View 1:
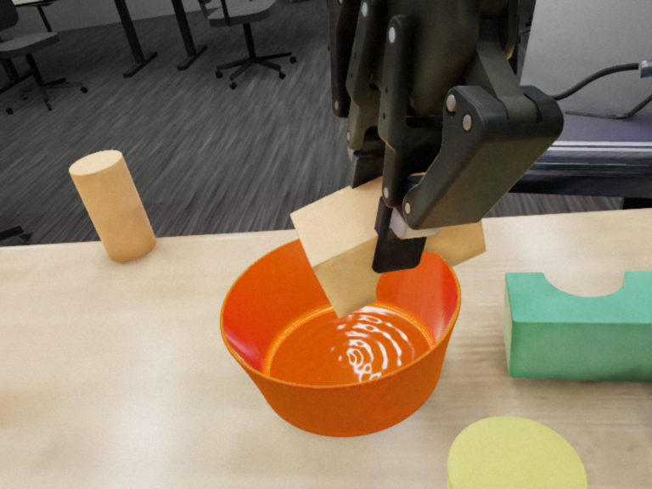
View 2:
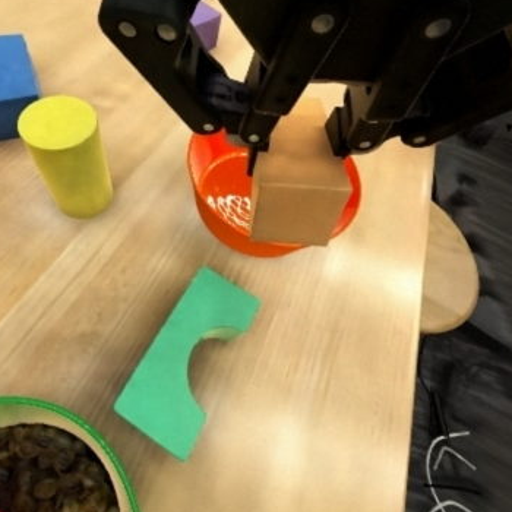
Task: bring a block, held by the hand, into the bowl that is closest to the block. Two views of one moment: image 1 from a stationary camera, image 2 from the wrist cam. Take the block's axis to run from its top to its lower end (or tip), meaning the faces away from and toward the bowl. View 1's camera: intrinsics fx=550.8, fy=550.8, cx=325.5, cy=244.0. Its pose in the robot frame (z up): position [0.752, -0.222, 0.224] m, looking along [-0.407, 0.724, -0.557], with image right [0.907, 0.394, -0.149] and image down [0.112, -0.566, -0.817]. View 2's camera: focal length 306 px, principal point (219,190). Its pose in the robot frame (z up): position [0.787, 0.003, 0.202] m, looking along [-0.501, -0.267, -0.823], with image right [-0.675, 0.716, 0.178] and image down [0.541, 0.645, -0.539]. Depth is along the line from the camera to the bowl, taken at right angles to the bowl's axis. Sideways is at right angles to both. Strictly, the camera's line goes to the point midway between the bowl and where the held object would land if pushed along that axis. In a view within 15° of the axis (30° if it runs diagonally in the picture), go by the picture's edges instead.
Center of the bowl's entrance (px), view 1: (337,294)
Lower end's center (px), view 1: (397,259)
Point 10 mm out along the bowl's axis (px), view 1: (335,279)
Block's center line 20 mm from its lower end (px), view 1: (388,231)
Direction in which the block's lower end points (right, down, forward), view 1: [0.29, 0.66, 0.70]
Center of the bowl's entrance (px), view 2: (277,163)
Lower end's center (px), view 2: (281,190)
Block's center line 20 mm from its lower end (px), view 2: (287,163)
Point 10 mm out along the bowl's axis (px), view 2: (282,153)
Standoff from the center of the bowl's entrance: 13.5 mm
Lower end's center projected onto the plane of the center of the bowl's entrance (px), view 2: (273,202)
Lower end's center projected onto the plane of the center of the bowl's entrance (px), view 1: (399,280)

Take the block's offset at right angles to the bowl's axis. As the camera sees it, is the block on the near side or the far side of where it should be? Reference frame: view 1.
the far side

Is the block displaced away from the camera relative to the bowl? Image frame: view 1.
Yes

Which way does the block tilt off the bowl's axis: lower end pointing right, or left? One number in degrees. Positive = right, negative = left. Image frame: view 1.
9

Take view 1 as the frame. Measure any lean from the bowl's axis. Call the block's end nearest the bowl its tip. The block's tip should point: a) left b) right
a

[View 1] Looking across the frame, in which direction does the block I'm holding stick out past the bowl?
To the right.

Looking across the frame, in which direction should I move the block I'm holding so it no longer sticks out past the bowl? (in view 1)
To the left.

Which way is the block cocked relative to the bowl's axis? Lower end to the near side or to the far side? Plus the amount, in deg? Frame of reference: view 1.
12° to the far side

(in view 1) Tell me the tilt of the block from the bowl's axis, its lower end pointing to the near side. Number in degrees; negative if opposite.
-12

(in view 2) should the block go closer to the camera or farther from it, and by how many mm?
farther from the camera, 29.9 mm

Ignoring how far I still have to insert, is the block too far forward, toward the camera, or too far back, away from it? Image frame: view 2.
It's too far forward.
